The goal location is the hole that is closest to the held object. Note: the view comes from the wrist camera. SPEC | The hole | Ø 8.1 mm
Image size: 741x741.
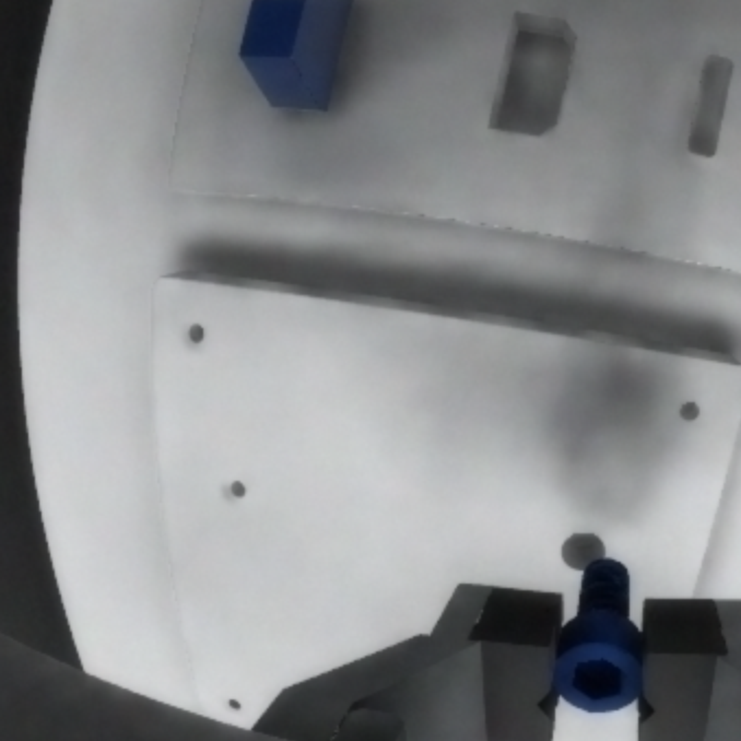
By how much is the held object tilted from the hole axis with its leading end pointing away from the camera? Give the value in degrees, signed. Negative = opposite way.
4
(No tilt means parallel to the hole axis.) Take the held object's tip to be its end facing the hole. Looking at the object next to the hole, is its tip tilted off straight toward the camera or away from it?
Its tip is tilted off away from the camera.
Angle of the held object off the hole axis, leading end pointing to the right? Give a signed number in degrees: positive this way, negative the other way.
6
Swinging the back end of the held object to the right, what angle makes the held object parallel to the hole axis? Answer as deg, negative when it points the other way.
6
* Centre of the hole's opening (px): (583, 551)
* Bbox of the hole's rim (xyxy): [561, 533, 605, 570]
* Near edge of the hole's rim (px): (580, 533)
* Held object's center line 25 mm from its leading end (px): (599, 665)
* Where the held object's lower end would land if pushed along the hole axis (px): (601, 547)
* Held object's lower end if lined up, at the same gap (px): (586, 582)
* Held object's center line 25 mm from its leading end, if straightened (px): (621, 673)
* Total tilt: 8 degrees
